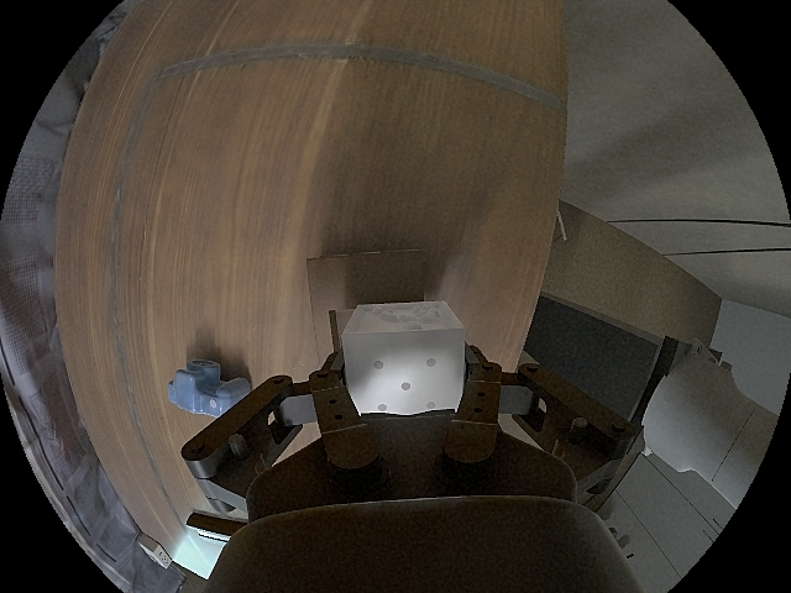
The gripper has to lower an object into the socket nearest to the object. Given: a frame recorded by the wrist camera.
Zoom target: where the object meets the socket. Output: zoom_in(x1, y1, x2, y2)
zoom_in(270, 220, 530, 480)
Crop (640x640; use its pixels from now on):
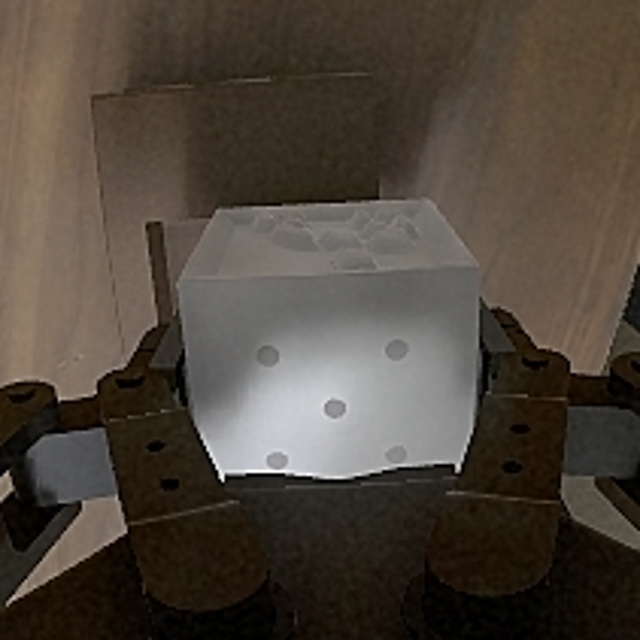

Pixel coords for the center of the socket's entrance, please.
(248, 308)

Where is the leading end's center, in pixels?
(328, 304)

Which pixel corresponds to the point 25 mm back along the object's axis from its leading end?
(330, 346)

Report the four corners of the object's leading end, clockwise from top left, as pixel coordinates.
(215, 208), (430, 197), (429, 388), (234, 397)

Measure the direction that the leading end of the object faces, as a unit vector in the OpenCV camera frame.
[0.00, -0.21, 0.98]

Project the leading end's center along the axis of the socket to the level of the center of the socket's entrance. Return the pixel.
(325, 279)

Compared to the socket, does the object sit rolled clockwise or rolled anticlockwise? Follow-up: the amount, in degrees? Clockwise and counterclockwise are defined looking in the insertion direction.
1 degree clockwise

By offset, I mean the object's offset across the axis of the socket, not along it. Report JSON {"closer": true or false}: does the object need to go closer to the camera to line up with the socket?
{"closer": false}

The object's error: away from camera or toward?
Toward the camera.

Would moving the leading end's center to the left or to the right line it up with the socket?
left

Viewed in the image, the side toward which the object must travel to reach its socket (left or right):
Left

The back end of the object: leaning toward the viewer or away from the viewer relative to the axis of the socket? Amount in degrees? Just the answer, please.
1 degree away
